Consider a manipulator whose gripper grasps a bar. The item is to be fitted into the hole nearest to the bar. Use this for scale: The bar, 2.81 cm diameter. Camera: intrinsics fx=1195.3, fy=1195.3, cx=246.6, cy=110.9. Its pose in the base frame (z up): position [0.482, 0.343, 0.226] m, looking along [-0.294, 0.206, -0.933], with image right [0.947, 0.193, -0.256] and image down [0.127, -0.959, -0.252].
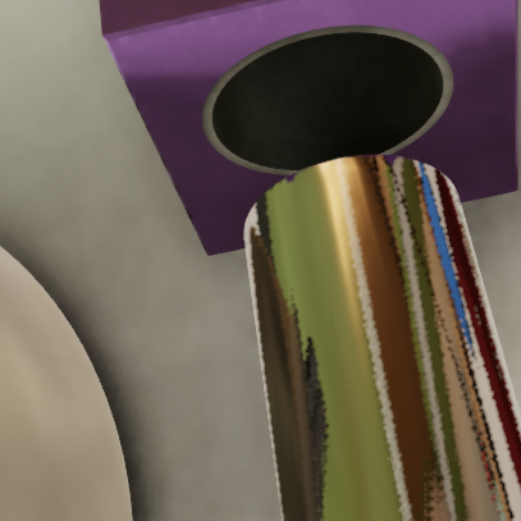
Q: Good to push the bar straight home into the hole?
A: No. Swing the bar's rear end 5 deg away from the camera, pivoting on its leading end. Then push it straight in.
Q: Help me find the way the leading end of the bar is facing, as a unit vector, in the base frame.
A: [-0.39, 0.84, -0.38]
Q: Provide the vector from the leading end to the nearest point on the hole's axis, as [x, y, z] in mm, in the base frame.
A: [0.1, 0.2, 0.4]
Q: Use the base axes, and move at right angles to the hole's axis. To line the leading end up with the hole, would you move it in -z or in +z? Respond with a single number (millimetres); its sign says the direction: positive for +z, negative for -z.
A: 0.4
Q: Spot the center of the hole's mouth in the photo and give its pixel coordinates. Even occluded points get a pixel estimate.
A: [328, 106]
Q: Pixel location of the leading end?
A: [351, 220]
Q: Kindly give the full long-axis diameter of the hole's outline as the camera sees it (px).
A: 234 px
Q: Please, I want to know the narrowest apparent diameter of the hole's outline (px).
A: 132 px
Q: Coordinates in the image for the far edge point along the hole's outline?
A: [340, 166]
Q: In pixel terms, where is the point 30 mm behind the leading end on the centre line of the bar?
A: [396, 437]
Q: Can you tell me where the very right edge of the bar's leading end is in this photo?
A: [459, 199]
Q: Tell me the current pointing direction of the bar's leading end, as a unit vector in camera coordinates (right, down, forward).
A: [-0.11, -0.76, 0.64]
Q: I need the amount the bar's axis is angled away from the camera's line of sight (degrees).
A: 56 deg
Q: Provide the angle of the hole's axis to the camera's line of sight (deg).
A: 56 deg
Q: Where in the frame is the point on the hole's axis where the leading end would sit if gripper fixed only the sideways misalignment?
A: [351, 219]
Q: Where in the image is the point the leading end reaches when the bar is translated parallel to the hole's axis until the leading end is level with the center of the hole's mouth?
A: [327, 108]
